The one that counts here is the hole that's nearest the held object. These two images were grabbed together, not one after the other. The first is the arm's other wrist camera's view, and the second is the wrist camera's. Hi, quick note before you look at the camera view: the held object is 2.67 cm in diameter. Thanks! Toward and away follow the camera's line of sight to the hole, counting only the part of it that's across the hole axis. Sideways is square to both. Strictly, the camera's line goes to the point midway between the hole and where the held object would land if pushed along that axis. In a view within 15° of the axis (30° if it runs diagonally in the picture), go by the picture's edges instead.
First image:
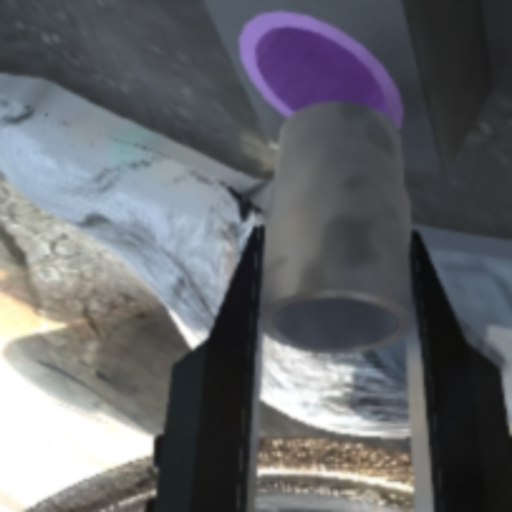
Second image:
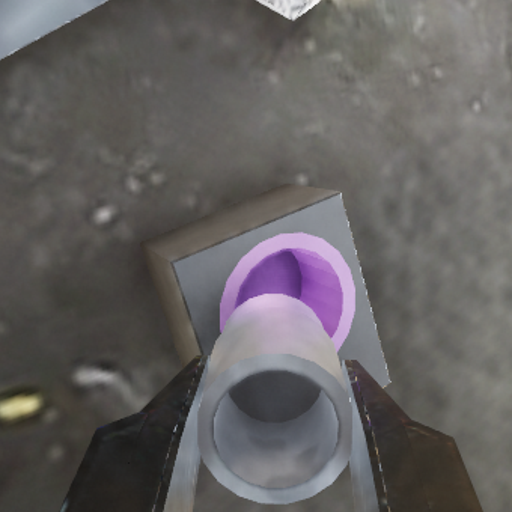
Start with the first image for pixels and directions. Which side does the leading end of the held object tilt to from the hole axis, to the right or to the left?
left
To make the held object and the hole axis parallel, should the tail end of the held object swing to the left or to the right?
left
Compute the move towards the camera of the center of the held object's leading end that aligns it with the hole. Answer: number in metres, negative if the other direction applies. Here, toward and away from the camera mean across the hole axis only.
-0.0070
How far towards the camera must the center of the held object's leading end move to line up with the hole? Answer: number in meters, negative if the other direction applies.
-0.0070
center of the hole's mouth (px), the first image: (319, 83)
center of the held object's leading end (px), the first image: (340, 139)
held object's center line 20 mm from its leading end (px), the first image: (338, 225)
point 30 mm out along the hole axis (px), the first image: (249, 191)
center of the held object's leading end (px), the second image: (273, 344)
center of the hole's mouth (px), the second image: (290, 308)
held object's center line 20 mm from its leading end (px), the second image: (274, 380)
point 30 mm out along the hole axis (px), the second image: (356, 343)
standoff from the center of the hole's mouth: 0.0130 m
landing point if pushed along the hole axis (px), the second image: (250, 328)
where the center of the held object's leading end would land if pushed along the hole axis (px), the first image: (368, 92)
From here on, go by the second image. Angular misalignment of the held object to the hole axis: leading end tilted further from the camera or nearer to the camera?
further
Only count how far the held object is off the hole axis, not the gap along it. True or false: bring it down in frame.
False
